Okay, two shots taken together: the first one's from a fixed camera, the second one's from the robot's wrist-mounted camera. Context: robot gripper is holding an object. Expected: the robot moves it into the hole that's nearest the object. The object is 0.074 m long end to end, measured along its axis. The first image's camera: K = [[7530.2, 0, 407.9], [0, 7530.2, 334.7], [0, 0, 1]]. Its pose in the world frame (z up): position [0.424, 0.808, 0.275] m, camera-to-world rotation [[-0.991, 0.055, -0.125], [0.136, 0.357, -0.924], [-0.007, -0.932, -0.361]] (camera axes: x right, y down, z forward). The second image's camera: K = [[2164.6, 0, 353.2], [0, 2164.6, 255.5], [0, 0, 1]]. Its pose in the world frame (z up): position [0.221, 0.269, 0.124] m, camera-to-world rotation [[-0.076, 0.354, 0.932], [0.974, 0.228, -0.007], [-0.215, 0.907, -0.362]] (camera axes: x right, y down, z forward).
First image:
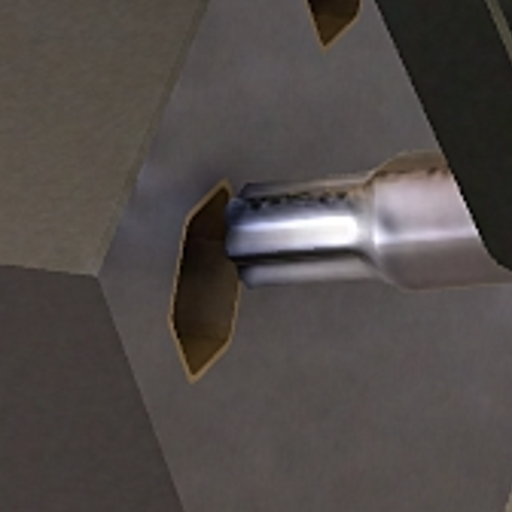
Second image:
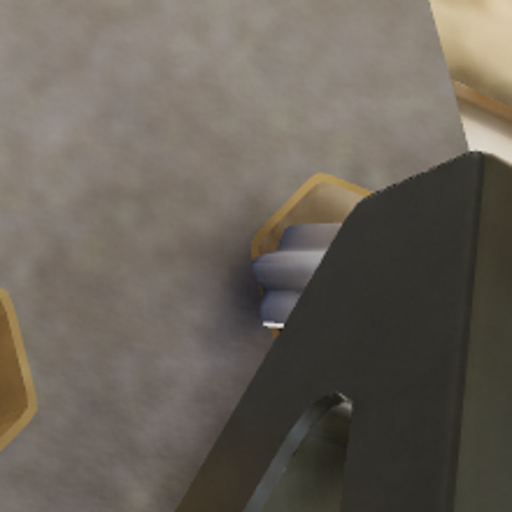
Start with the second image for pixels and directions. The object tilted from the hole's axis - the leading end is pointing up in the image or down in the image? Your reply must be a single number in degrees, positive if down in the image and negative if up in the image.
-9
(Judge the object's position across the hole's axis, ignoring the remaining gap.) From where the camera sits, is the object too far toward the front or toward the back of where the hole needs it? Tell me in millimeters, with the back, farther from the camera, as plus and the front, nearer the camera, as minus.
-4.8 mm
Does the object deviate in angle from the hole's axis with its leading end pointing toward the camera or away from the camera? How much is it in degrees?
away, 7 deg
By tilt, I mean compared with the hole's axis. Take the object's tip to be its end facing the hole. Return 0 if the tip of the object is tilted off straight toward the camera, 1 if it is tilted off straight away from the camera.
1
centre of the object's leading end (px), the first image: (241, 236)
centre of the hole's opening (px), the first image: (208, 280)
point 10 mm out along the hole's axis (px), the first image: (329, 296)
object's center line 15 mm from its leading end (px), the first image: (418, 221)
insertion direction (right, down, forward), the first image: [-0.93, -0.12, 0.33]
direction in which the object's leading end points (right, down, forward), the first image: [-0.91, 0.07, 0.41]
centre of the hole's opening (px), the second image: (346, 279)
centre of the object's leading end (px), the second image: (297, 283)
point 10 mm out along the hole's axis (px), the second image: (424, 250)
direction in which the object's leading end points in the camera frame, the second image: [-0.48, 0.01, 0.88]
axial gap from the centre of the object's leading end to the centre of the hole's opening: 1.0 mm
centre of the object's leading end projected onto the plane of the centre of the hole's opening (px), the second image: (289, 285)
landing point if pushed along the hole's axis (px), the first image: (229, 235)
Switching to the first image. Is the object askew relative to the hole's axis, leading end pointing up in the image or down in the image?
down
